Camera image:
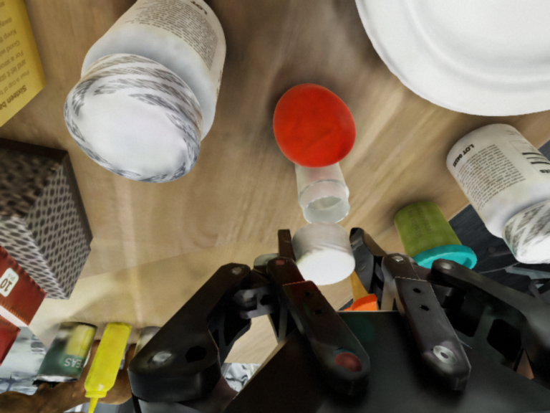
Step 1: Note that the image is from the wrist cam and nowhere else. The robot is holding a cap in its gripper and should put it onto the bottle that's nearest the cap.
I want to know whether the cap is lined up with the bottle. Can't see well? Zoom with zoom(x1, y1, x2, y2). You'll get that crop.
zoom(230, 170, 360, 300)
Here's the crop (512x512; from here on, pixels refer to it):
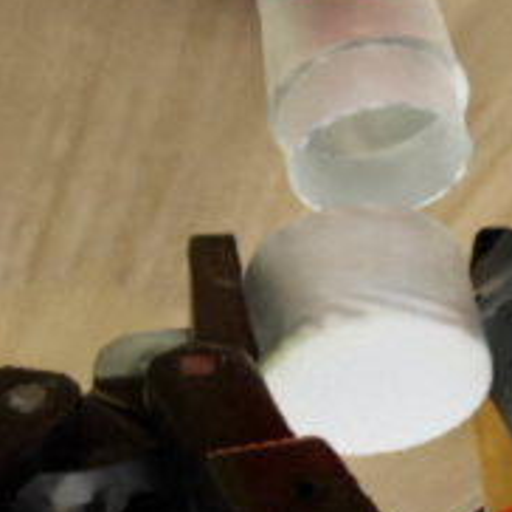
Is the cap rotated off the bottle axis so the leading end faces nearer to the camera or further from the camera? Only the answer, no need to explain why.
further
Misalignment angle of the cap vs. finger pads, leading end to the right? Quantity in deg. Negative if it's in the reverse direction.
-0.9
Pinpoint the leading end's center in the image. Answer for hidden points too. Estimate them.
[352, 279]
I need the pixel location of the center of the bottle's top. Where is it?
[379, 165]
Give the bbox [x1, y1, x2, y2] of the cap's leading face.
[242, 201, 463, 348]
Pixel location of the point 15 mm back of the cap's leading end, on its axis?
[369, 363]
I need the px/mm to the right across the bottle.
6.3
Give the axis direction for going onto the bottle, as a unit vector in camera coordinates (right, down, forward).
[-0.03, -0.76, 0.65]
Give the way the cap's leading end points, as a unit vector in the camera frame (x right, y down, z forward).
[-0.04, -0.68, 0.73]
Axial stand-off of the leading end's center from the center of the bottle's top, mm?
21.4 mm
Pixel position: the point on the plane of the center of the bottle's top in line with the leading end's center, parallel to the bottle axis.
[334, 168]
